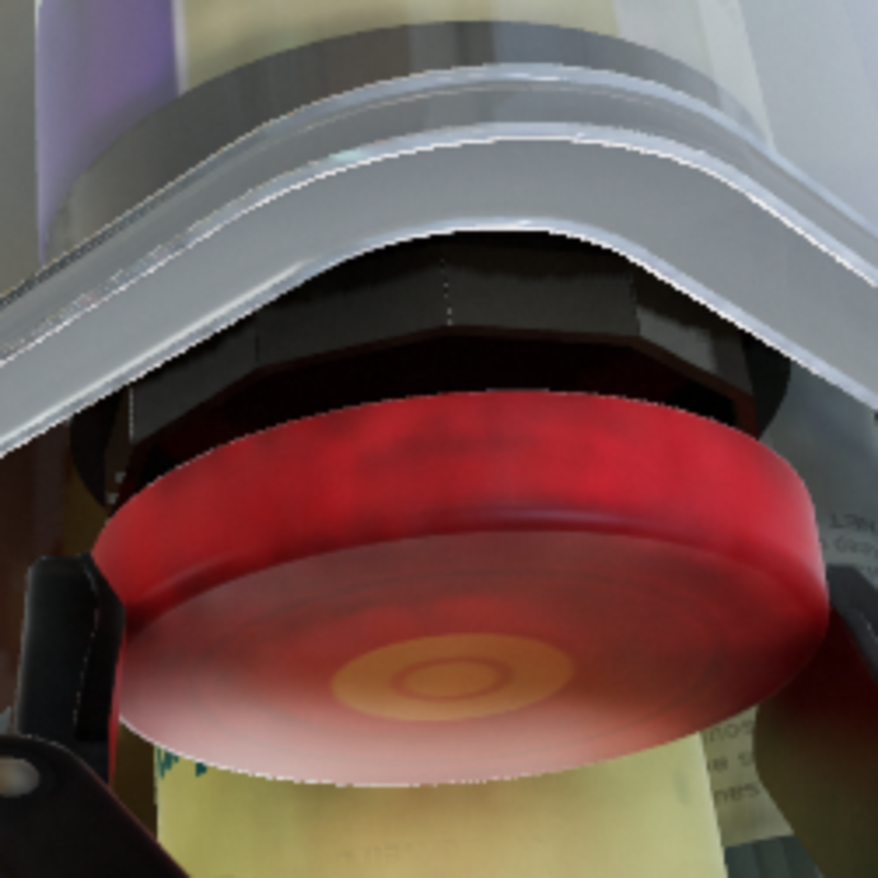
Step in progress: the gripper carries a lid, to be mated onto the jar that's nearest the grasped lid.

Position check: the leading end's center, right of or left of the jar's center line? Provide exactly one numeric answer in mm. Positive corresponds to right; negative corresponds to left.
0.1

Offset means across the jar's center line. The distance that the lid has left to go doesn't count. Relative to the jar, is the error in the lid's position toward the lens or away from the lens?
Away from the lens

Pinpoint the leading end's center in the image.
(439, 566)

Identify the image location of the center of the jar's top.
(431, 504)

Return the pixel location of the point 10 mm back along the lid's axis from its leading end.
(450, 669)

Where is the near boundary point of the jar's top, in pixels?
(411, 333)

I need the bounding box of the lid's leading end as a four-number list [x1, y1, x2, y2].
[86, 386, 811, 692]

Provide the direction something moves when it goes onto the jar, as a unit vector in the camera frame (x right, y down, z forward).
[-0.02, -0.89, 0.45]

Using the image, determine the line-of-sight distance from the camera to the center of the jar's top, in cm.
16.2 cm

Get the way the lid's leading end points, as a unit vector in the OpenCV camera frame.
[-0.01, -0.90, 0.44]

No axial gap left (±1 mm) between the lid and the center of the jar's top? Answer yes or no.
No

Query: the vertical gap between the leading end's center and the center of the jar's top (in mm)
3.2 mm

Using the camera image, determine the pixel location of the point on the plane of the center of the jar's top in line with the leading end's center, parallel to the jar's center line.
(436, 534)
